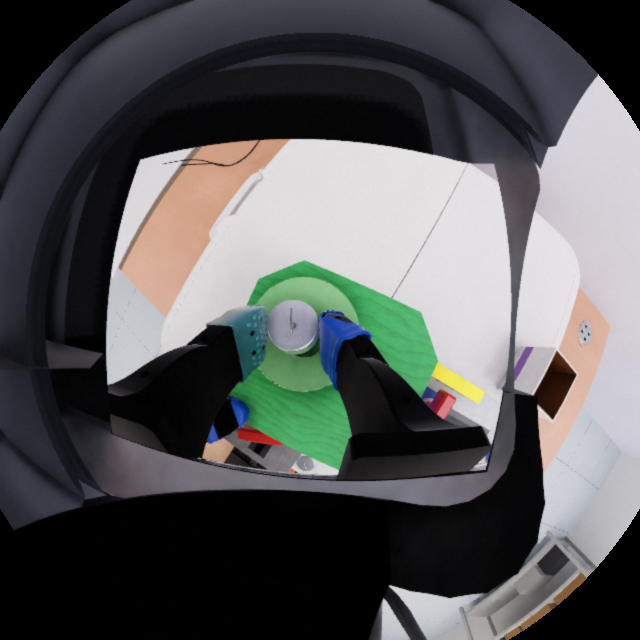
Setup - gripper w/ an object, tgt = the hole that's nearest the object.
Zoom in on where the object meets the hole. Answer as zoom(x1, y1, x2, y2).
zoom(260, 280, 360, 380)
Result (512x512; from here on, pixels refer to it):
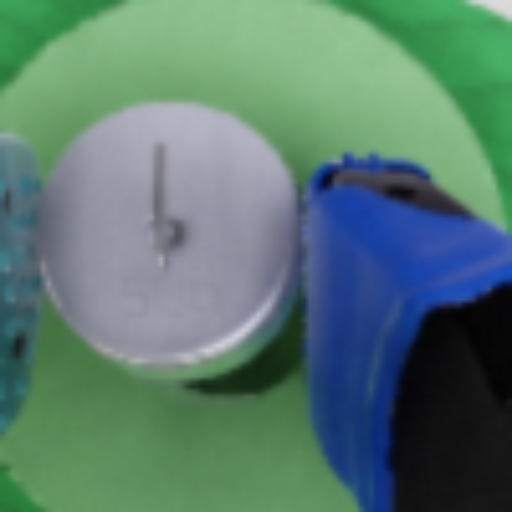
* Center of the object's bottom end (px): (180, 260)
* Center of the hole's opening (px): (208, 276)
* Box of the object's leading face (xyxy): [60, 142, 302, 381]
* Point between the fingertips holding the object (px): (178, 203)
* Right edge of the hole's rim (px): (335, 276)
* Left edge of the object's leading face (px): (60, 256)
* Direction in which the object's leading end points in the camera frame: [-0.01, 0.22, 0.98]
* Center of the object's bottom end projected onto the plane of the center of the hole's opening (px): (215, 264)
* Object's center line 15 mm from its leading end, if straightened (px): (140, 254)
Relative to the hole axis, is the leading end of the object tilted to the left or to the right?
Left
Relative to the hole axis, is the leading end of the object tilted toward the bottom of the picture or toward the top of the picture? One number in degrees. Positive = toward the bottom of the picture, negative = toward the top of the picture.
8
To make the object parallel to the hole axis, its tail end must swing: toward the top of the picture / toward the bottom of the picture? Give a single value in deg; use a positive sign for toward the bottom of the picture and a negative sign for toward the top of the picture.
8
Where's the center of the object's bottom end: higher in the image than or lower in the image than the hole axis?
Higher
